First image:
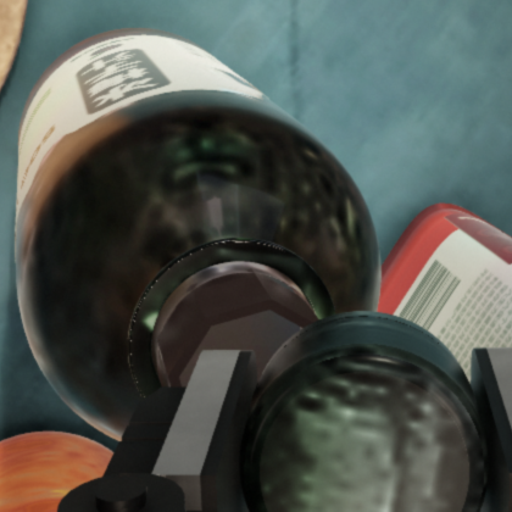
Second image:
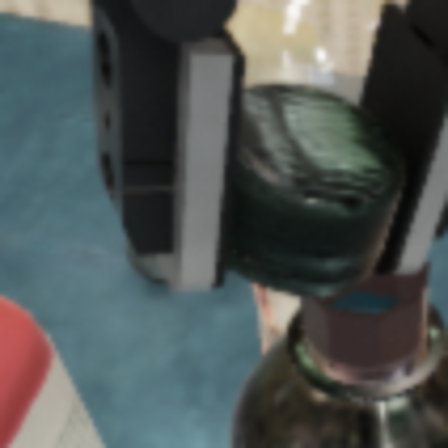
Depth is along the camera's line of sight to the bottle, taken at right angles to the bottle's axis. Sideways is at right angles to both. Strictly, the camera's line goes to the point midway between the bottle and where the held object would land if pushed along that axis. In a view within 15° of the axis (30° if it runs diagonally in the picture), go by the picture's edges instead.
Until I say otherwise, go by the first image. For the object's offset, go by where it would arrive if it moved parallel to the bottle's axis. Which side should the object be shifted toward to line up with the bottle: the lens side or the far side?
the lens side

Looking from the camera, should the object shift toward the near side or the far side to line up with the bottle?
Near side

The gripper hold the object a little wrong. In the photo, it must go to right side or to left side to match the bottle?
Left side

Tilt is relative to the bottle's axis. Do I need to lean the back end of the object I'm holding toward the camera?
No.

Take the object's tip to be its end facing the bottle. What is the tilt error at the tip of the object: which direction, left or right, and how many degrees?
Right, 11°

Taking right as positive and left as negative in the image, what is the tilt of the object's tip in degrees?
11°

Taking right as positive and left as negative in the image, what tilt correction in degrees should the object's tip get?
-11°
